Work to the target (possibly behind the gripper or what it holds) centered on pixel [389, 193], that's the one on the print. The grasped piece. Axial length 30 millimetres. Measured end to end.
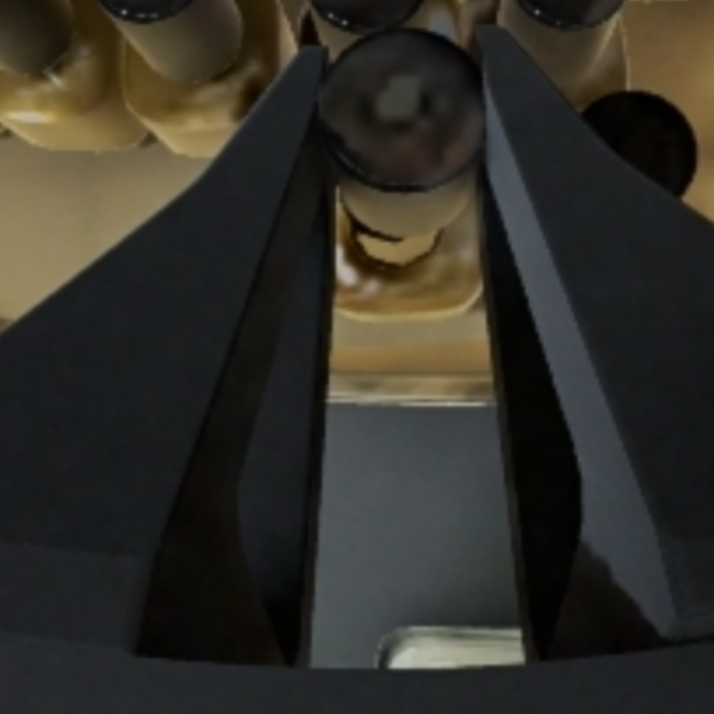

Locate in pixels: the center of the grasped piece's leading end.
(406, 171)
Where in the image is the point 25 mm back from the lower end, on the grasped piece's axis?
(404, 118)
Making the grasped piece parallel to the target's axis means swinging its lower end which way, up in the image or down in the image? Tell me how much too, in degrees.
up, 1°
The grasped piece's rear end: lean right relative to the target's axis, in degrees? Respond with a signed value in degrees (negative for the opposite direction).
1
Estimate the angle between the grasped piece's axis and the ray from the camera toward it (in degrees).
12°
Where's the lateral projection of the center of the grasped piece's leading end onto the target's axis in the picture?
(387, 189)
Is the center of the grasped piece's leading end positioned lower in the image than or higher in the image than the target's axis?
higher
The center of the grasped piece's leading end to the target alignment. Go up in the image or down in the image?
down
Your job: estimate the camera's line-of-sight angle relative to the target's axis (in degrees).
10°
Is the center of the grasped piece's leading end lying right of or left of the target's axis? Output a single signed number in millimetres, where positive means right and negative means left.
2.1
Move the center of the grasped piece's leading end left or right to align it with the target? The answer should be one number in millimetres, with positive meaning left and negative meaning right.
2.1
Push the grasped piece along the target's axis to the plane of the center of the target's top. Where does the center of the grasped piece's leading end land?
(407, 176)
